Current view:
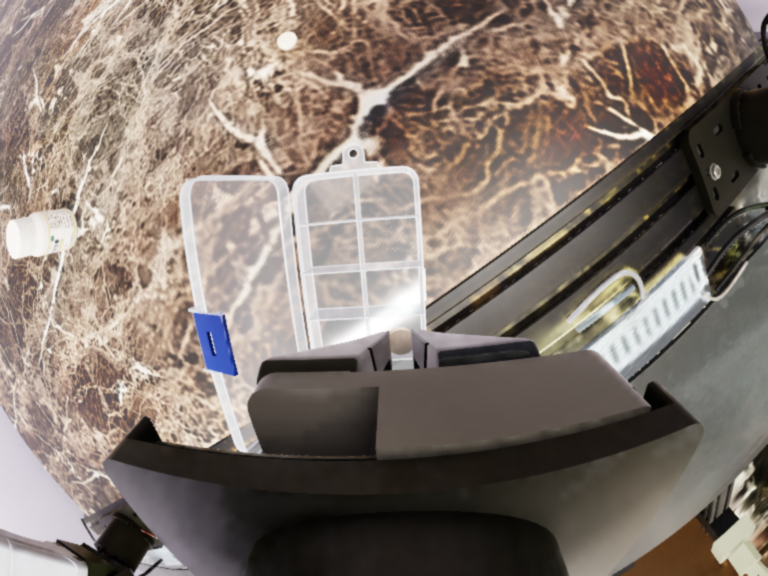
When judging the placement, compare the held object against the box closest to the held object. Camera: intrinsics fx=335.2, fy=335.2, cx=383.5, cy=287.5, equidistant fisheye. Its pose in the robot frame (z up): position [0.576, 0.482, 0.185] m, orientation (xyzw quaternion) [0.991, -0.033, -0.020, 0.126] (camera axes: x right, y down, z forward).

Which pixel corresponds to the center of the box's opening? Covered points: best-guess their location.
[393, 292]
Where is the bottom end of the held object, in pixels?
[400, 338]
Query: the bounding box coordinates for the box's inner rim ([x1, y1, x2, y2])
[361, 267, 423, 317]
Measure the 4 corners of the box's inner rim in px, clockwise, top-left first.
[361, 271], [421, 267], [423, 313], [365, 317]
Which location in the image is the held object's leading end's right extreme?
[414, 337]
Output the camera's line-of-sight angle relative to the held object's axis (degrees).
32
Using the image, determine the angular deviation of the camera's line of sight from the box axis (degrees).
15
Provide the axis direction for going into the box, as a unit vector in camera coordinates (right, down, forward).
[0.03, -0.25, 0.97]
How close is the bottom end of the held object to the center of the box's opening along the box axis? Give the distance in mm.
34 mm
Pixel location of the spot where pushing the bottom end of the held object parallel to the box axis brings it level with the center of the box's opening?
[399, 312]
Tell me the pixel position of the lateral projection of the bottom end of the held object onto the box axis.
[393, 315]
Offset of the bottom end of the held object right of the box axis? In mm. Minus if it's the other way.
3
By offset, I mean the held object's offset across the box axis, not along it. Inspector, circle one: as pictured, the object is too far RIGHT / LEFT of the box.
Right
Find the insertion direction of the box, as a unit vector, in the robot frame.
[0.00, 0.00, -1.00]
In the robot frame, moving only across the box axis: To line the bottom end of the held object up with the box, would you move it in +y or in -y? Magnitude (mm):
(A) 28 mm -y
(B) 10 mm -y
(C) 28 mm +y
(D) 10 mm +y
D
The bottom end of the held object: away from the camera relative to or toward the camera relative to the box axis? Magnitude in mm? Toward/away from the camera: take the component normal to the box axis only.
10 mm away
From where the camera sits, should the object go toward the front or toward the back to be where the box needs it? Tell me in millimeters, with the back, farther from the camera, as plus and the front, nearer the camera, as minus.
-10 mm
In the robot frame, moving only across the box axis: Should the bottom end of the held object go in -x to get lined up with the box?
Yes
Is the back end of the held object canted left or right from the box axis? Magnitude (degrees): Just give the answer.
2° right
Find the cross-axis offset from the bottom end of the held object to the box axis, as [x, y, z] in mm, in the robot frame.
[-2.5, 10.4, 0.0]
